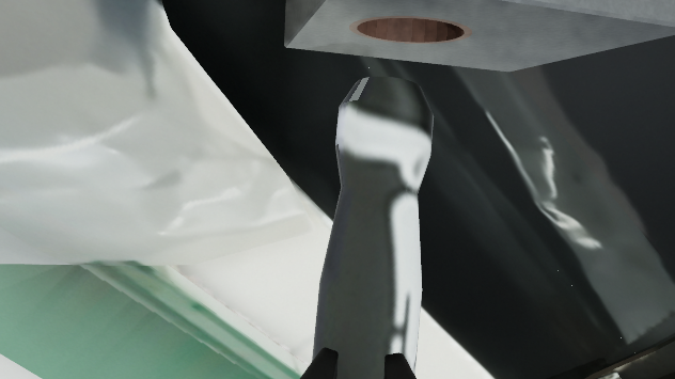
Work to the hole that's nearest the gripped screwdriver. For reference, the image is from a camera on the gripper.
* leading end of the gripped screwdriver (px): (388,87)
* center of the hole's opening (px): (410,31)
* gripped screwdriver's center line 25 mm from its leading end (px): (378,204)
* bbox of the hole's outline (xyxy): [357, 18, 464, 42]
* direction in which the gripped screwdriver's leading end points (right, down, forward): [0.09, -0.99, 0.09]
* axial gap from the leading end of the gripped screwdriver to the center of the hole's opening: 11.7 mm
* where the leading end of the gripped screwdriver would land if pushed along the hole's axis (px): (391,30)

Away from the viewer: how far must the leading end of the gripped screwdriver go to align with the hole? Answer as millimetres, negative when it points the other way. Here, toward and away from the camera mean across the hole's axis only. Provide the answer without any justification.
-0.1

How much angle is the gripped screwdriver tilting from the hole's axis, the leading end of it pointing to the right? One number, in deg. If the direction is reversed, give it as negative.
1

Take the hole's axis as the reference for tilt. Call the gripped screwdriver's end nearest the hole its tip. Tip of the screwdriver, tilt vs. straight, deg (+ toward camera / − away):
-10°

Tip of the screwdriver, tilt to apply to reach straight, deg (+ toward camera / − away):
10°
